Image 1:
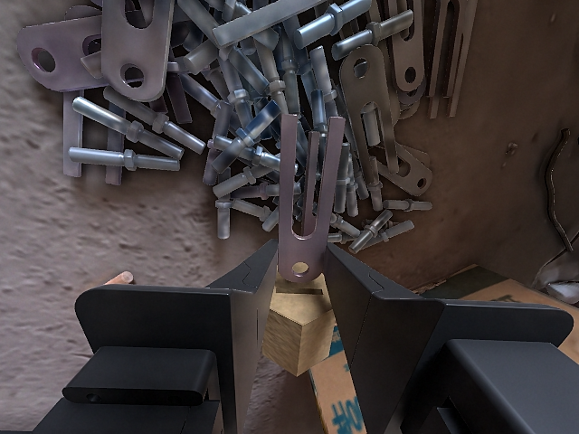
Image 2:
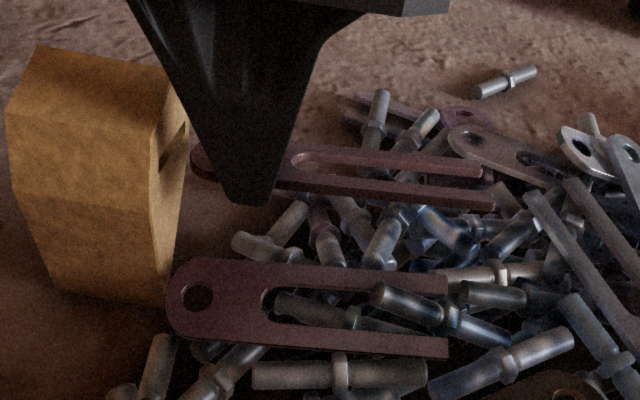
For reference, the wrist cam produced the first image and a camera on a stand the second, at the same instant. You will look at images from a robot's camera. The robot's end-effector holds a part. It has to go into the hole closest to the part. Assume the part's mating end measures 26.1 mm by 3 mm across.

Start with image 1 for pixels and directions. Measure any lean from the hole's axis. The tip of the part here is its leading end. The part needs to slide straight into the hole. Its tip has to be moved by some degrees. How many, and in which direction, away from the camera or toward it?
4 degrees, toward the camera.

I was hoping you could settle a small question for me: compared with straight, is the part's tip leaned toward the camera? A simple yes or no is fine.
No

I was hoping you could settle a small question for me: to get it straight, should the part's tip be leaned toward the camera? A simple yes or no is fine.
Yes

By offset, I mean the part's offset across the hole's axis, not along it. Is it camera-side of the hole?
No.

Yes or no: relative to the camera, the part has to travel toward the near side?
Yes

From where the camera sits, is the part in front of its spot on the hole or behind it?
behind
